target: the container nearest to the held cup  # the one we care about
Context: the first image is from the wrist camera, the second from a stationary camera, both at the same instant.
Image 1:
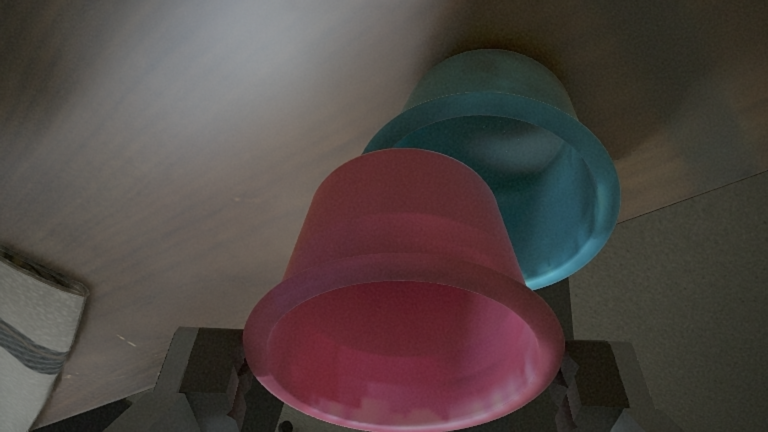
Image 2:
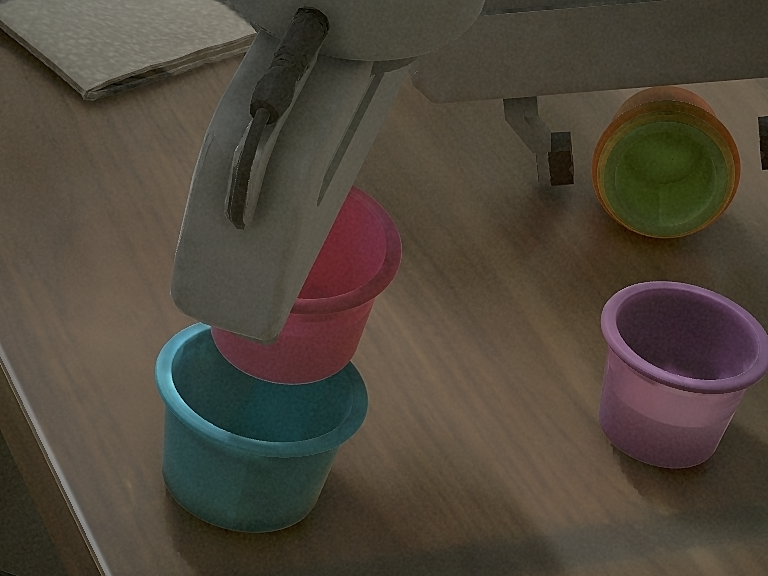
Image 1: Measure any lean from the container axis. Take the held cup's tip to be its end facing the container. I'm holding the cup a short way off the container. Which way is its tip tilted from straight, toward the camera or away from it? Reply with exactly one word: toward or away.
toward
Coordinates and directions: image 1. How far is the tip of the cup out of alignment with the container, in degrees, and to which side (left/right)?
8 degrees, left
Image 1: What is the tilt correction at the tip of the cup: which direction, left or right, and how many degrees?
Right, 8°
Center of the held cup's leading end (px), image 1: [403, 219]
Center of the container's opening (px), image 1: [480, 212]
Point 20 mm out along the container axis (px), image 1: [476, 264]
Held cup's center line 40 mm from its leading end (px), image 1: [402, 342]
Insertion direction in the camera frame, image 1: [0.17, -0.67, 0.72]
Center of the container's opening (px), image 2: [263, 381]
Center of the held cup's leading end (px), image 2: [284, 332]
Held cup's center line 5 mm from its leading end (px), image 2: [285, 322]
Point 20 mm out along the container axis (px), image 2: [273, 336]
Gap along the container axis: 6.9 mm
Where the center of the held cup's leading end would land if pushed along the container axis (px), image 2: [280, 348]
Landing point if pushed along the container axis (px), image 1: [407, 203]
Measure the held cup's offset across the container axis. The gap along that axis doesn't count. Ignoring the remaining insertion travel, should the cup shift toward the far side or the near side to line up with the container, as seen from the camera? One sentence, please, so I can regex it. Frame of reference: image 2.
It should shift toward the near side.
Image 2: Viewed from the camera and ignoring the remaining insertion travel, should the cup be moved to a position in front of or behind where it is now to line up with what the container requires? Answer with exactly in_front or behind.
in_front
